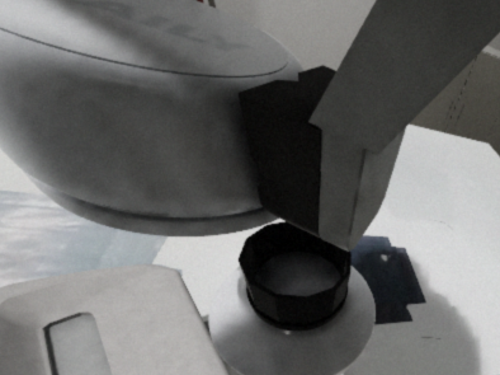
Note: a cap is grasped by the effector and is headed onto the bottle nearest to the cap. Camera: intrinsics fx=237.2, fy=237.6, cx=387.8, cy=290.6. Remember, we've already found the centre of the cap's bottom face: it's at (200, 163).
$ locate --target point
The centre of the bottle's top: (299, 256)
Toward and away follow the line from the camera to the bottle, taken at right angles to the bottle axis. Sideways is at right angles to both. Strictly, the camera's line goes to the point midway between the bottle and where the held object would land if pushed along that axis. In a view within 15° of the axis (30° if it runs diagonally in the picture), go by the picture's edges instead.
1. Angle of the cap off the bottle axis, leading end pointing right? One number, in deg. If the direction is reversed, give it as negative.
0
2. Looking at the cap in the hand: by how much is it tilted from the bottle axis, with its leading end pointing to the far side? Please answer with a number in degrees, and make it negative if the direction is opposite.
0
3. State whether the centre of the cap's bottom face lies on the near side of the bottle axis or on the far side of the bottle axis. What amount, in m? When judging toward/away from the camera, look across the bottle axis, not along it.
Near side, 0.002 m
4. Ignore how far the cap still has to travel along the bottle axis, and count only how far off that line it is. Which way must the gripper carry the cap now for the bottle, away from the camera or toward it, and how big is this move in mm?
Away from the camera, 2 mm.
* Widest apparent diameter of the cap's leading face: 279 px
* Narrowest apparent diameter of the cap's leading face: 127 px
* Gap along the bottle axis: 0.031 m
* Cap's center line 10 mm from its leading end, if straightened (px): (178, 100)
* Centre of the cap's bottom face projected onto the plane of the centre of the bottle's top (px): (236, 267)
